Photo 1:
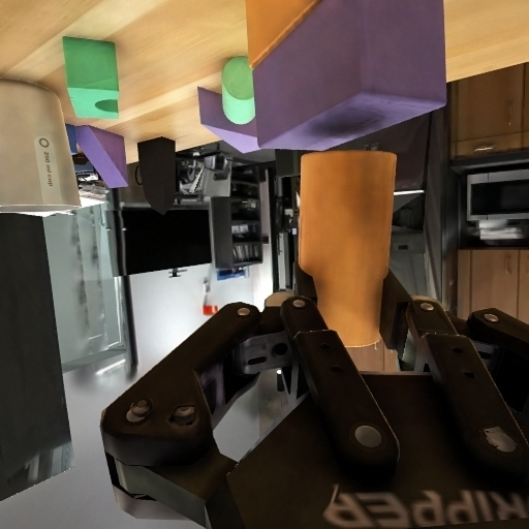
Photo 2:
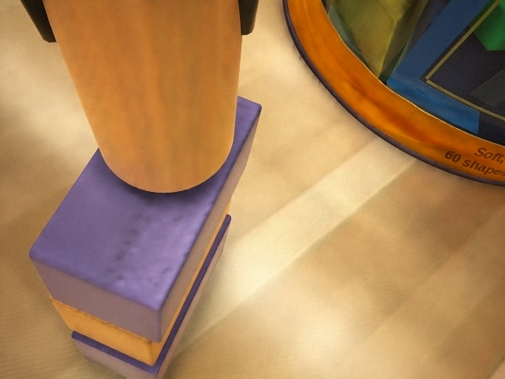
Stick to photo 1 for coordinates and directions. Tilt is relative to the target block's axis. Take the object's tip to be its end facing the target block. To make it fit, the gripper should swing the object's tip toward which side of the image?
Left
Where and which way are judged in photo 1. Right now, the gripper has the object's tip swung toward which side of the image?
Right
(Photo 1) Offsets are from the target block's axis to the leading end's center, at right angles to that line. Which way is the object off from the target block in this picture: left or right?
right
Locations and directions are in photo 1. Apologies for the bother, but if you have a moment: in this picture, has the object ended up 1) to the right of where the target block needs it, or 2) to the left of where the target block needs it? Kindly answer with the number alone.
1
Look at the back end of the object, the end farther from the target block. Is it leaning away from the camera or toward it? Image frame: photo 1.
Away
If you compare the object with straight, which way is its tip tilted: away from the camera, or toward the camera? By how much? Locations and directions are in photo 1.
Toward the camera, 3.9 degrees
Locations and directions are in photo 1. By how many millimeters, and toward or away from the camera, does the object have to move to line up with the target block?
4.8 mm away from the camera.
